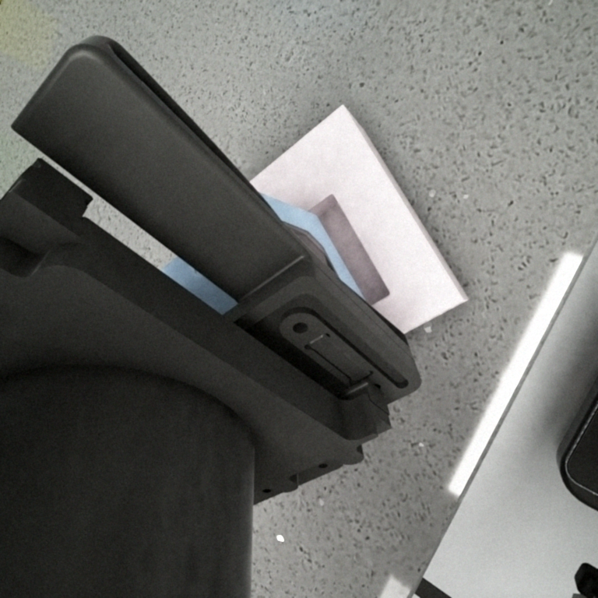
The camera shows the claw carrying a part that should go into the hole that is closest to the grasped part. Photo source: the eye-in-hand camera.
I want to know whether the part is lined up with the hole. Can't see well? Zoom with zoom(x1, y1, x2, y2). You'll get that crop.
zoom(170, 110, 510, 450)
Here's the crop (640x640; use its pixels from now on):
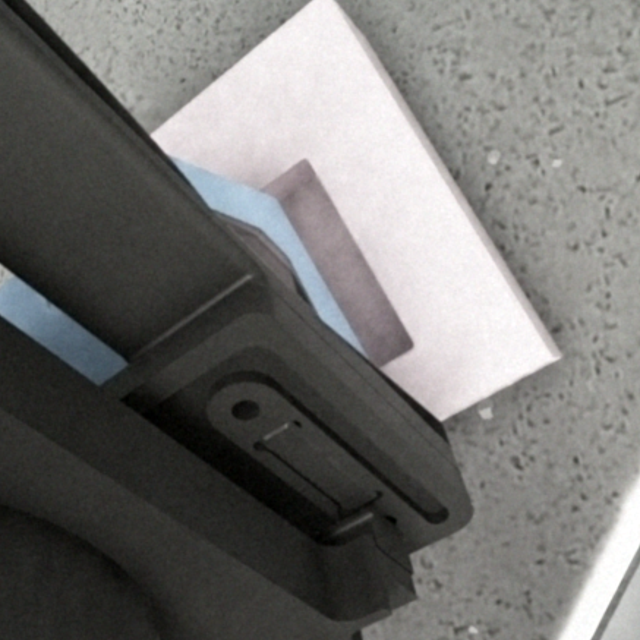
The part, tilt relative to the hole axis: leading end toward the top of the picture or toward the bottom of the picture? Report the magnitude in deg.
1° up
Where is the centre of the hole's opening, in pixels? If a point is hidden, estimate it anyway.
(271, 306)
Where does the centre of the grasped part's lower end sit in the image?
(244, 343)
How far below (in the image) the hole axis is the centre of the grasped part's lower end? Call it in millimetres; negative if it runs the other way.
10.3
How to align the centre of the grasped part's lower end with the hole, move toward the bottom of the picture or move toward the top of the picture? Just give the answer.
Up
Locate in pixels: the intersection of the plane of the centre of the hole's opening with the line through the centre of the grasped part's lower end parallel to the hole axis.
(249, 343)
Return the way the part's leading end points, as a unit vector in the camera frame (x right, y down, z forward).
[0.44, -0.02, 0.90]
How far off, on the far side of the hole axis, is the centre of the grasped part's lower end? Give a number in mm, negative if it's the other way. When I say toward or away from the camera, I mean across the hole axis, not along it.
5.9
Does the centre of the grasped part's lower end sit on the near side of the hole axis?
No
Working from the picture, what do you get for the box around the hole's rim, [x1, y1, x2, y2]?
[148, 155, 416, 450]
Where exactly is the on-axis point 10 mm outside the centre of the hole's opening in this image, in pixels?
(255, 304)
